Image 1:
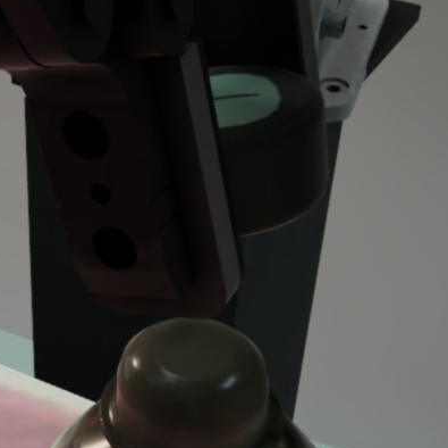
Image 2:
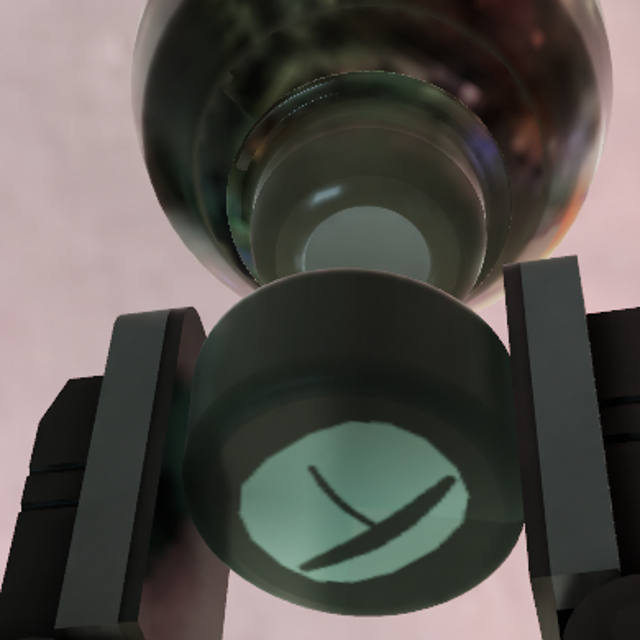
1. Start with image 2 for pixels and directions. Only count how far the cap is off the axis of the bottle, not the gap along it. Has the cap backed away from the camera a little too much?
No

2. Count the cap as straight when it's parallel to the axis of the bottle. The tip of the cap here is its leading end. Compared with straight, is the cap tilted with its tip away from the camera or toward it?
It's tilted with its tip toward the camera.

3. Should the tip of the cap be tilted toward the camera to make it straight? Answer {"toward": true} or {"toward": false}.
{"toward": false}
